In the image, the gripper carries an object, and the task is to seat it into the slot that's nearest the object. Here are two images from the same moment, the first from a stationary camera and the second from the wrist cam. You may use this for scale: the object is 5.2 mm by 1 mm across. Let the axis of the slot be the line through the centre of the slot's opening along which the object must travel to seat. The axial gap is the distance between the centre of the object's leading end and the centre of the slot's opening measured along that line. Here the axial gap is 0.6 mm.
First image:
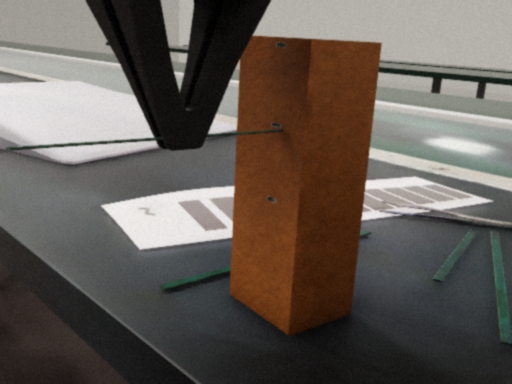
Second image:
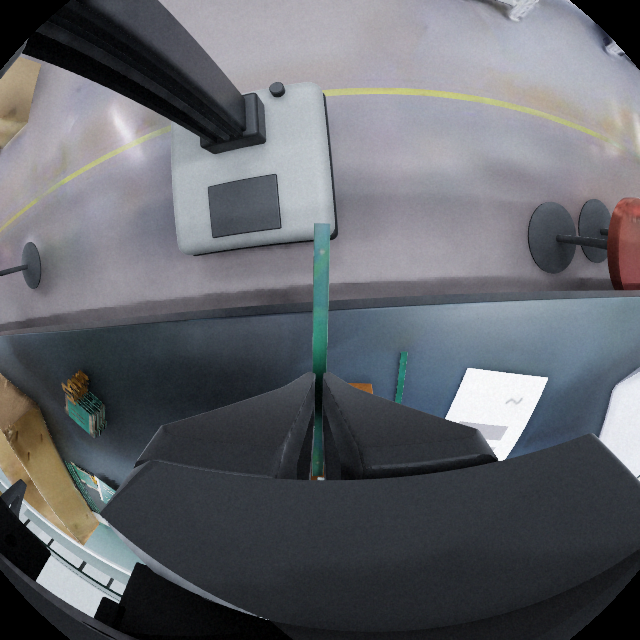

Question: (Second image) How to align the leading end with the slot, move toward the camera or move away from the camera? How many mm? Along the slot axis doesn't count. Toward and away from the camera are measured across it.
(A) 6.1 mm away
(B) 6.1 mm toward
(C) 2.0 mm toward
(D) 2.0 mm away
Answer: C

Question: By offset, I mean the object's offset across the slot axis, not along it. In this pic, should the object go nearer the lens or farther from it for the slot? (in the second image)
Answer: Nearer

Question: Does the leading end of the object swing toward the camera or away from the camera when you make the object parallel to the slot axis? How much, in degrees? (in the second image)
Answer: 0°

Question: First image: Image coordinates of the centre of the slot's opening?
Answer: (276, 125)

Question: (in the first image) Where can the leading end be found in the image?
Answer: (279, 130)

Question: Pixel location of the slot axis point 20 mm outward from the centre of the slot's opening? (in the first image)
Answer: (238, 127)

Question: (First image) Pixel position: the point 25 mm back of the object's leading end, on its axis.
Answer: (231, 133)

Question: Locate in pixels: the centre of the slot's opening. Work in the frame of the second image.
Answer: (323, 479)

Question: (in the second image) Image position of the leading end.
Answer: (317, 475)

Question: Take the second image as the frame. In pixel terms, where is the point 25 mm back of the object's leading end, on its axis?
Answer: (318, 437)

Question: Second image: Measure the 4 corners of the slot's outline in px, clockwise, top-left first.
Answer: (317, 477), (330, 478), (330, 480), (317, 479)

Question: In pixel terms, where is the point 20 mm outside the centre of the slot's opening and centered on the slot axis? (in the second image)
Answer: (325, 450)

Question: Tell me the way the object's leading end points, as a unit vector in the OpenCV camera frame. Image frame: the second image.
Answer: [-0.02, 0.95, 0.31]

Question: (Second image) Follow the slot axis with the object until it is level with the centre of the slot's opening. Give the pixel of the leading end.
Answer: (317, 475)

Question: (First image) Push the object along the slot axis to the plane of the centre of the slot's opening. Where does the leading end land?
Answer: (280, 130)
